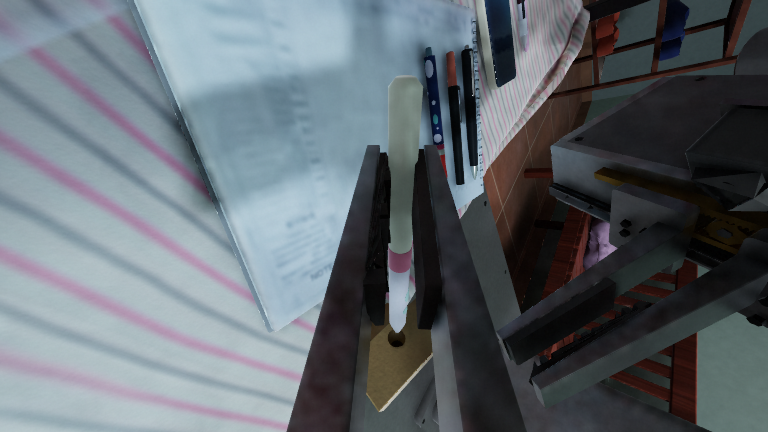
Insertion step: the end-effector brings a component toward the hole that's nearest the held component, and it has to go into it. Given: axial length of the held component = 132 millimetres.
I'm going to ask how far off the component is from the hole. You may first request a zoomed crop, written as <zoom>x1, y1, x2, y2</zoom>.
<zoom>350, 300, 450, 400</zoom>
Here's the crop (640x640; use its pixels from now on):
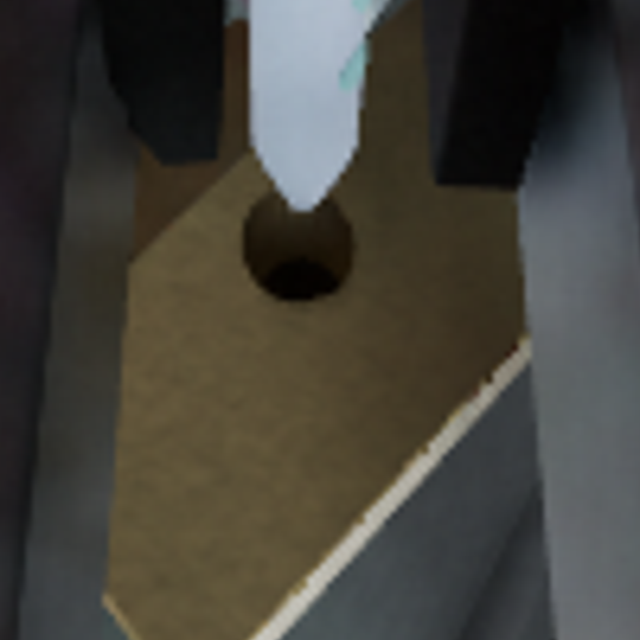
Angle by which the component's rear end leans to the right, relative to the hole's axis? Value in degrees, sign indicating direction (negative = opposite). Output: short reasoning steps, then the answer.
Leading end at (302, 194)
30 mm back along its center line: (308, 23)
If it were straight, that would be at (297, 100)
The difference has a component of 12.9 px to the right
At about 12.95 px/mm, that's 12.9 / 12.95 = 1.0 mm
Its rear end leans asin(1.0 / 30) = 2° that way, so its leading end points to the left
Answer: 2
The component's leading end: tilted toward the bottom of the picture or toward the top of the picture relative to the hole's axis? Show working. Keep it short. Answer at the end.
Leading end at (302, 194)
30 mm back along its center line: (308, 23)
If it were straight, that would be at (297, 100)
The difference has a component of 78.7 px toward the top of the picture
At about 13.24 px/mm, that's 78.7 / 13.24 = 5.9 mm
Its rear end leans asin(5.9 / 30) = 11° that way, so its leading end points toward the bottom of the picture
Answer: Down
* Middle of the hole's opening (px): (298, 243)
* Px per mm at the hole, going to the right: 9.9
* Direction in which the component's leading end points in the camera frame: [0.02, 0.75, 0.66]
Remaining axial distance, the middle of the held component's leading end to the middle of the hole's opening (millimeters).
Hard to tell when looking along the axis: roughly 13 to 32 mm. A side view would help.
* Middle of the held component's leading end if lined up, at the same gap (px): (295, 196)
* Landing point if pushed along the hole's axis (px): (305, 242)
